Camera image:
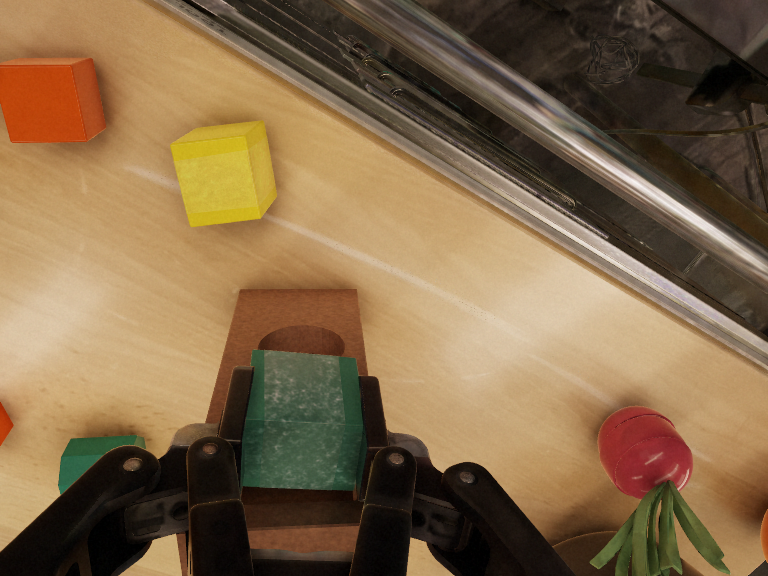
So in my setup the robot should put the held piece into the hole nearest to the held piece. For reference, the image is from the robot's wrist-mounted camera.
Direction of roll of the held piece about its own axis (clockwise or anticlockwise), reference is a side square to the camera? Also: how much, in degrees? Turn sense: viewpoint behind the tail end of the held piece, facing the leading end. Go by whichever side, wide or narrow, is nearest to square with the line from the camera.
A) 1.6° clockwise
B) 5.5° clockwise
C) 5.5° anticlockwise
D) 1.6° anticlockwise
C
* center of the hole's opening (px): [296, 457]
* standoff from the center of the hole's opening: 6 mm

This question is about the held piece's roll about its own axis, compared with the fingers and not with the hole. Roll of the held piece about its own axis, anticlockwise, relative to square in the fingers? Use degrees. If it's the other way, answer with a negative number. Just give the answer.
+1.6
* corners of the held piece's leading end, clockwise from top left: [246, 409], [345, 416], [354, 492], [236, 487]
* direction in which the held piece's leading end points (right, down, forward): [-0.18, 0.90, 0.41]
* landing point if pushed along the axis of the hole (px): [296, 461]
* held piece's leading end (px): [296, 448]

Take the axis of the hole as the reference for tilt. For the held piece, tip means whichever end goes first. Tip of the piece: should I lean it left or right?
Right.

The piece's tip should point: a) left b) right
b

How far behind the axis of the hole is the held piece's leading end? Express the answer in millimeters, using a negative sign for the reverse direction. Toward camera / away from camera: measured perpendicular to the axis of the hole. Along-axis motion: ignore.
-2

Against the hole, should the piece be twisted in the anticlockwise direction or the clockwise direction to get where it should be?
clockwise
